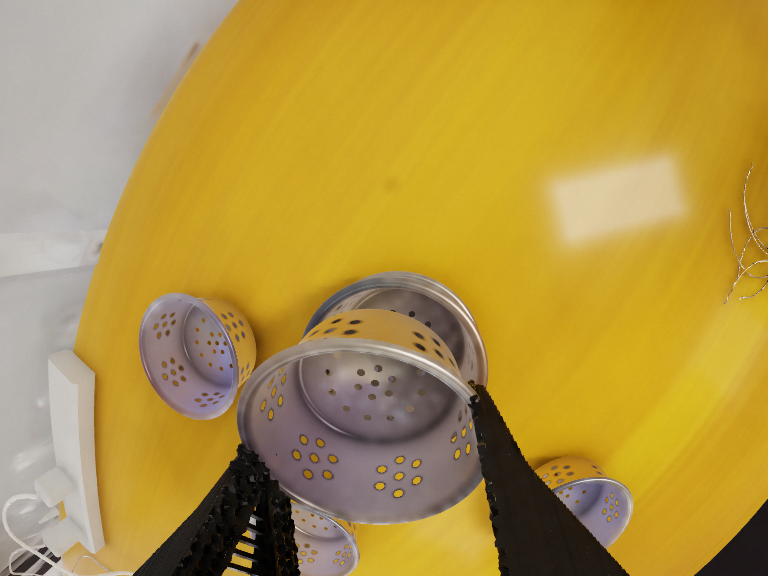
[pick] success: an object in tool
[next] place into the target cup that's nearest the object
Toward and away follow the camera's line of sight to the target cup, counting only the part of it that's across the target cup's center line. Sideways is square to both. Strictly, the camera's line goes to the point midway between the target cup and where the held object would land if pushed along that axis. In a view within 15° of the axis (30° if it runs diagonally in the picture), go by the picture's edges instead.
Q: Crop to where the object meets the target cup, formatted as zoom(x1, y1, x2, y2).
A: zoom(270, 150, 620, 500)
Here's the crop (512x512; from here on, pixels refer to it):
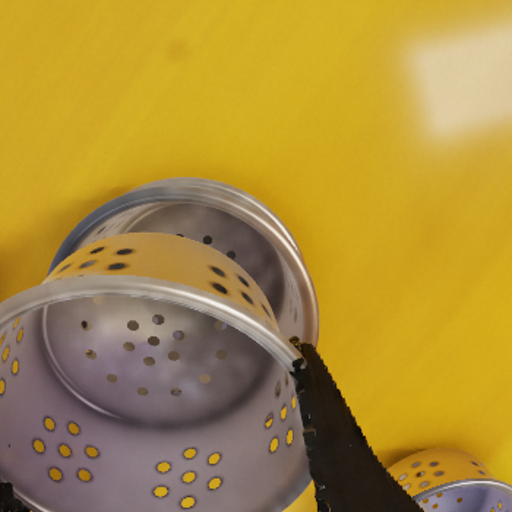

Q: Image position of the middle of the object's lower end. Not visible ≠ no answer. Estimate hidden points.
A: (153, 339)

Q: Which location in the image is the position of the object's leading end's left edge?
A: (40, 297)

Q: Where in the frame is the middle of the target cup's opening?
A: (175, 330)

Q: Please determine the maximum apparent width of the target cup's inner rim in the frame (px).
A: 257

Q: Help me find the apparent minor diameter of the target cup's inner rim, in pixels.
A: 237

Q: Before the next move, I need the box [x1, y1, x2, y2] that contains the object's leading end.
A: [37, 230, 275, 425]

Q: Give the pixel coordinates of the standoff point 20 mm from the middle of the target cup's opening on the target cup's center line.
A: (162, 361)

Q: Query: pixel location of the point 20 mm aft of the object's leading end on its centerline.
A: (142, 393)

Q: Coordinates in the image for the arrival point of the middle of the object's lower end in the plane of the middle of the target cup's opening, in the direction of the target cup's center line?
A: (160, 327)

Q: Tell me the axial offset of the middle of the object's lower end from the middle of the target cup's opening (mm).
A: 8.7

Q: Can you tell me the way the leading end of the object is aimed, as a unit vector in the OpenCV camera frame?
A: [0.10, -0.35, 0.93]

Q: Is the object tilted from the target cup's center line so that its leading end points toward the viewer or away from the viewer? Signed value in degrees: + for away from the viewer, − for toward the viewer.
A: -11

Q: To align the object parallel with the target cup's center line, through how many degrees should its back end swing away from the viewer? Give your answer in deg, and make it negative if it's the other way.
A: -11

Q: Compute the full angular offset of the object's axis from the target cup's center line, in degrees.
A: 14
